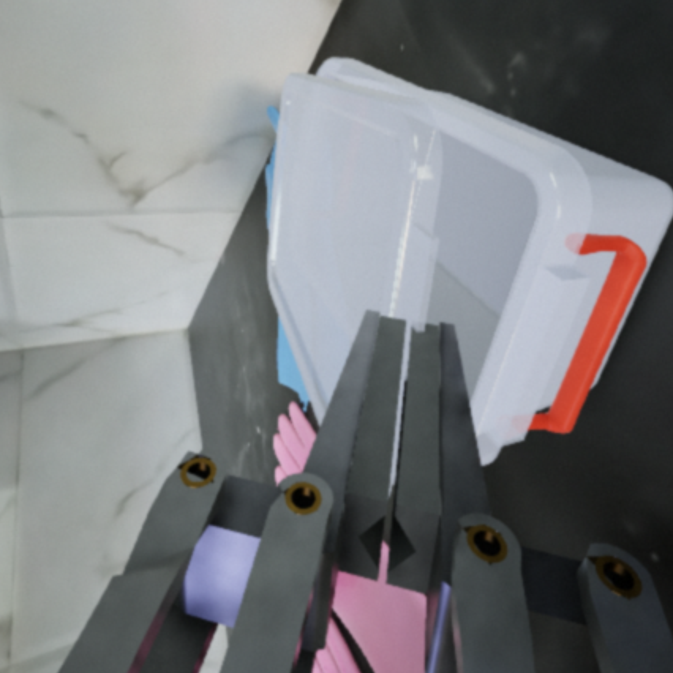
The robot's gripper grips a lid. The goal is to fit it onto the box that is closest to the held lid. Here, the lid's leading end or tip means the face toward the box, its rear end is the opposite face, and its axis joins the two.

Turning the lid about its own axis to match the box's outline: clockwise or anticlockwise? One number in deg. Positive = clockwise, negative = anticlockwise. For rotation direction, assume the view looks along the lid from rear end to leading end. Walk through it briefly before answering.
Across its leading end, its midline runs from (312, 364) to (343, 81)
Matched to the box, that would run from (307, 351) to (350, 85)
So it's rolled about 8° anticlockwise
So: +8

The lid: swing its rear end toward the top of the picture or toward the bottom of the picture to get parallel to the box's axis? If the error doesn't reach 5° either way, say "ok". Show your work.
Leading end at (326, 232)
10 mm back along its center line: (306, 231)
If it were straight, that would be at (308, 232)
The difference has a component of 1.2 px toward the top of the picture
At about 2.1 px/mm, that's 1.2 / 2.1 = 0.6 mm
Its rear end leans asin(0.6 / 10) = 3° that way, so its leading end points toward the bottom of the picture
So: ok

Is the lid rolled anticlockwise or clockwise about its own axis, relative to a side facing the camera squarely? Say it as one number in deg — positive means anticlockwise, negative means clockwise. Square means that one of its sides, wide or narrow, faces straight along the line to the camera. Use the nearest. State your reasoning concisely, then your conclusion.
Across its leading end, its midline runs from (312, 364) to (343, 81)
Square to the camera, that would run from (325, 385) to (328, 86)
So it's rolled about 20° clockwise
So: -20

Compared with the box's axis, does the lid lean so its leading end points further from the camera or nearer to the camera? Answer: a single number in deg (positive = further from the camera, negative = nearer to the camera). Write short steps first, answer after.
Leading end at (326, 232)
10 mm back along its center line: (306, 231)
If it were straight, that would be at (308, 232)
The difference has a component of 1.6 px further from the camera
At about 0.88 px/mm, that's 1.6 / 0.88 = 1.8 mm
Its rear end leans asin(1.8 / 10) = 10° that way, so its leading end points nearer to the camera
So: -10
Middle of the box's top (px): (372, 225)
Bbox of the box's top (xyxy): [279, 49, 602, 514]
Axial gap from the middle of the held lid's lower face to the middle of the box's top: 26.9 mm
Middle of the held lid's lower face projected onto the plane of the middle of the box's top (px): (373, 229)
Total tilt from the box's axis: 11°
